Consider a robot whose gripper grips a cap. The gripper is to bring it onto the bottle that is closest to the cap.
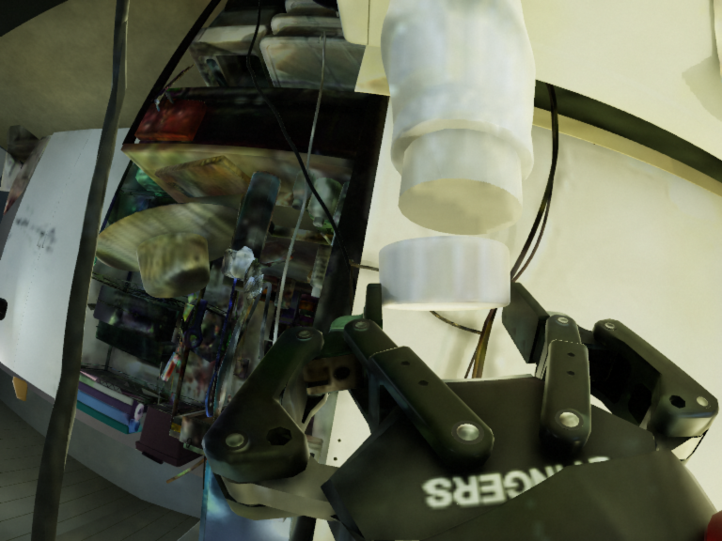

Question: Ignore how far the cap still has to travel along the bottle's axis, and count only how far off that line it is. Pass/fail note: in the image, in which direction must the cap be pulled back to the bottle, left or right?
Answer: Right
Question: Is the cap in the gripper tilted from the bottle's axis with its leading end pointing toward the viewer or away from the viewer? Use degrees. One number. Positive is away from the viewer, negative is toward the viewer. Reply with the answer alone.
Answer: -7
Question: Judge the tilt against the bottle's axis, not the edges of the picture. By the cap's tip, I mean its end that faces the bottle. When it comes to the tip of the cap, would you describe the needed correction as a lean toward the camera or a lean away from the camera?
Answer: Away
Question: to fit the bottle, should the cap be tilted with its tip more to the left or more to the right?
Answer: right
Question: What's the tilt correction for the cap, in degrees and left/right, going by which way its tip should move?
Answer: 6° right
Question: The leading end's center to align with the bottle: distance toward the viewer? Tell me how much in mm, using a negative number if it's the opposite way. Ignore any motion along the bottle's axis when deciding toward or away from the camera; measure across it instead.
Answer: +17.0
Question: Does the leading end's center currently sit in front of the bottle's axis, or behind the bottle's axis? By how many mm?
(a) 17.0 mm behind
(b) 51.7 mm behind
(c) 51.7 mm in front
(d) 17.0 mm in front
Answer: a
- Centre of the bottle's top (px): (460, 211)
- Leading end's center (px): (443, 251)
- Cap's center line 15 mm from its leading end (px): (444, 282)
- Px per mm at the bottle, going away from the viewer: 1.0
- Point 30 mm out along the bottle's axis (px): (456, 276)
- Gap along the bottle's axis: 13.2 mm
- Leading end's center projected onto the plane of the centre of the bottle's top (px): (445, 225)
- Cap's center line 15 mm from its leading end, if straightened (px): (441, 281)
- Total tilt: 10 degrees
